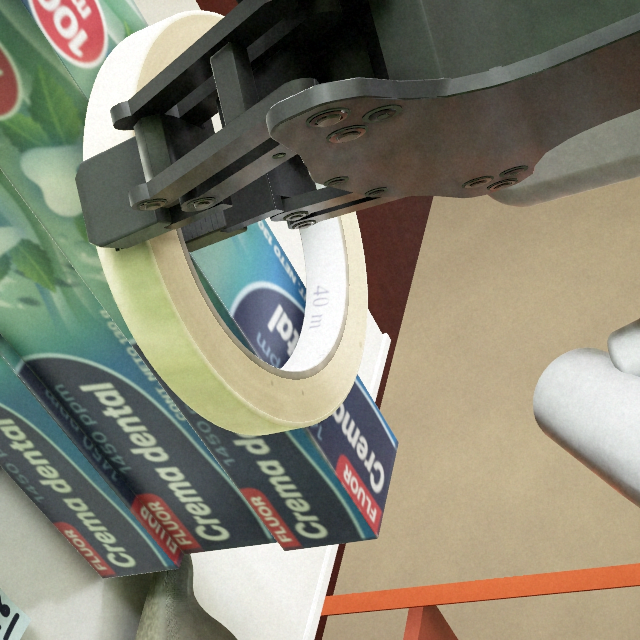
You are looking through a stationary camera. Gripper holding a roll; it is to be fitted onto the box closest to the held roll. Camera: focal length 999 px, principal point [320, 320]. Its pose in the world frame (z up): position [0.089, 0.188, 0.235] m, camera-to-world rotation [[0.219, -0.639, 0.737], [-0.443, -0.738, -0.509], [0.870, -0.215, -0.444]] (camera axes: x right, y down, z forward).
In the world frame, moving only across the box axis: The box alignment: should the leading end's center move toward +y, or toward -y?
-y
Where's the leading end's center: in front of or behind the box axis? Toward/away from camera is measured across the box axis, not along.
in front
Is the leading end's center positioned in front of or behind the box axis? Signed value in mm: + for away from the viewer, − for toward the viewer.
-8.4
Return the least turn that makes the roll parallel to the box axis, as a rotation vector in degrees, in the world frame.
[1, 1, 0]
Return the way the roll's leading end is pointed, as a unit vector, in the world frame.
[0.01, -0.01, -1.00]
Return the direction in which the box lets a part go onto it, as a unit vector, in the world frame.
[0.00, 0.00, -1.00]
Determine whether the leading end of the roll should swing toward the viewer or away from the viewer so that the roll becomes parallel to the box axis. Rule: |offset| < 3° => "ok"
ok
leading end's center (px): [226, 230]
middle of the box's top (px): [248, 262]
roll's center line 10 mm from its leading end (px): [259, 220]
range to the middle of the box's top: 26.4 cm
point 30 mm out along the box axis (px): [349, 234]
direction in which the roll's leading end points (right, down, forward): [-0.86, 0.22, 0.46]
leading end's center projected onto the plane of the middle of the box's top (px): [222, 232]
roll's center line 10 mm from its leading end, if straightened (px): [259, 220]
